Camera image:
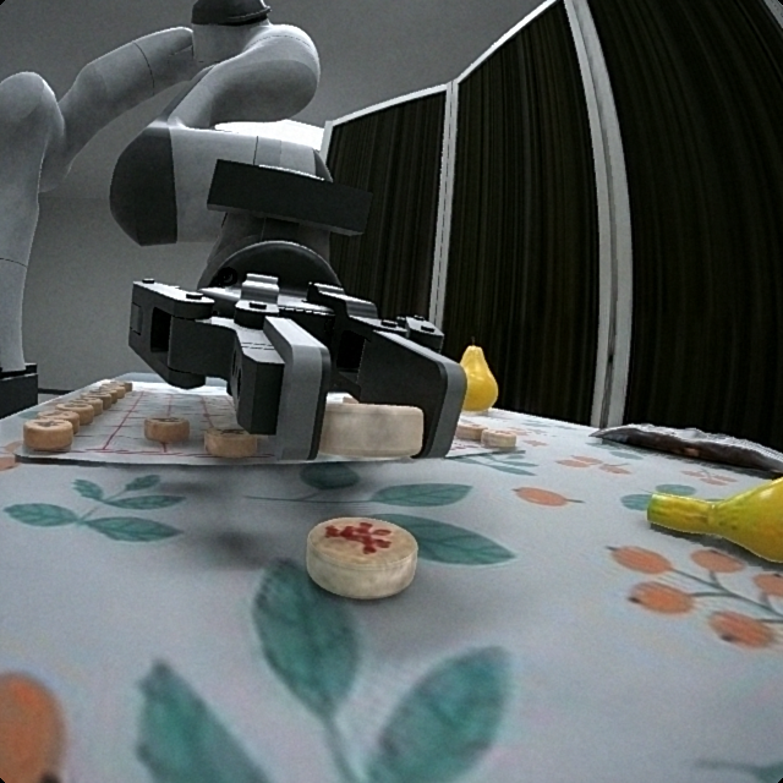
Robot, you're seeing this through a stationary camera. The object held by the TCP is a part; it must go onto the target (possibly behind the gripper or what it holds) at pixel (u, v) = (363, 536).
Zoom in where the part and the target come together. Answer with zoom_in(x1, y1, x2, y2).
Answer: zoom_in(200, 300, 470, 570)
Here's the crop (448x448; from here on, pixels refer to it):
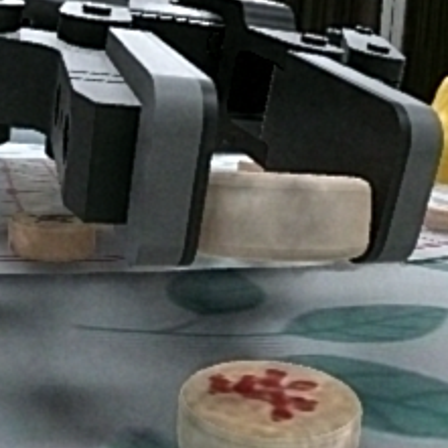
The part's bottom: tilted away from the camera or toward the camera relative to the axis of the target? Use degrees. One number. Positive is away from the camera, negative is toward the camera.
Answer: -6.7
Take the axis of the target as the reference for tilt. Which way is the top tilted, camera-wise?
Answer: Away from the camera.
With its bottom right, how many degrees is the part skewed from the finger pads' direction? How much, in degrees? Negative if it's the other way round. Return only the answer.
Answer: -0.2
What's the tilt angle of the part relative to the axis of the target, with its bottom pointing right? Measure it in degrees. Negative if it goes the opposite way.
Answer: 2.8
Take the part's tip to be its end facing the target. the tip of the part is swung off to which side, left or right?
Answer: right
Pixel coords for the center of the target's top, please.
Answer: x=271, y=392
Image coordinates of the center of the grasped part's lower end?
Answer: x=268, y=250
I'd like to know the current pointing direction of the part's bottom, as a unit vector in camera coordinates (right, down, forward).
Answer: [-0.05, 1.00, -0.06]
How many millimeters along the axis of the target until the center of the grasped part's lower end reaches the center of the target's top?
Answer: 20.0 mm
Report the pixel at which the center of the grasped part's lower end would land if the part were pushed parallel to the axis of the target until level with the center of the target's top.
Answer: x=256, y=394
